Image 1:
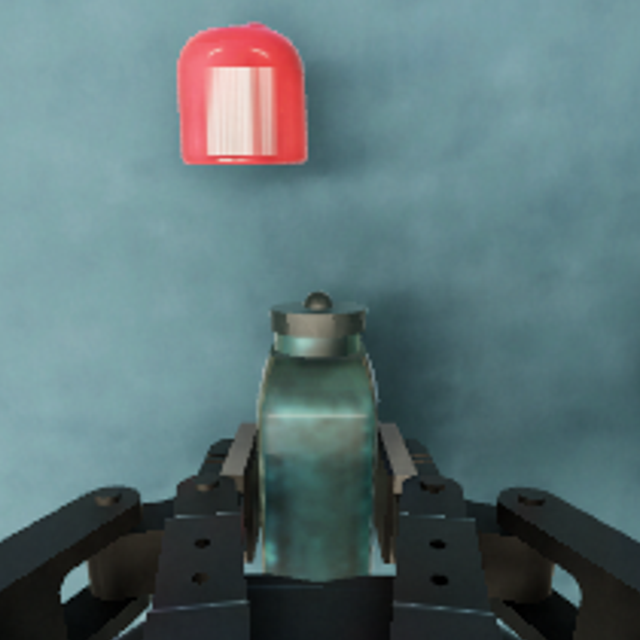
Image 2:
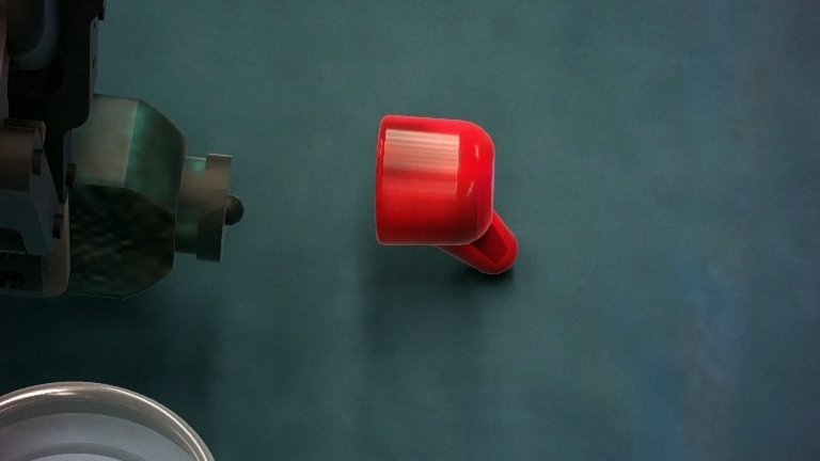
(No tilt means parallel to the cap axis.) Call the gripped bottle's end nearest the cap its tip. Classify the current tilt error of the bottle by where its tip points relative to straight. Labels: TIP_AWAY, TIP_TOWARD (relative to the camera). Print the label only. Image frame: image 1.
TIP_AWAY
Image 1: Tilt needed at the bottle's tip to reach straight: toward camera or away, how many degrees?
Toward, 6°
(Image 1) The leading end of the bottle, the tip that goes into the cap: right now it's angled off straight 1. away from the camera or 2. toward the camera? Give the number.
1
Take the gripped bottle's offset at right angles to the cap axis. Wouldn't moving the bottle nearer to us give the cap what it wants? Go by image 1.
No
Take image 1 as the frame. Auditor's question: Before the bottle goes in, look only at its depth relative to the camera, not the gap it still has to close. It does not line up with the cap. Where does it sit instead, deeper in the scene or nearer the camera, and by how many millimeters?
Nearer the camera, 8.7 mm
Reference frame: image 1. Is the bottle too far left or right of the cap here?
right
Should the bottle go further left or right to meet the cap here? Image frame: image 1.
left
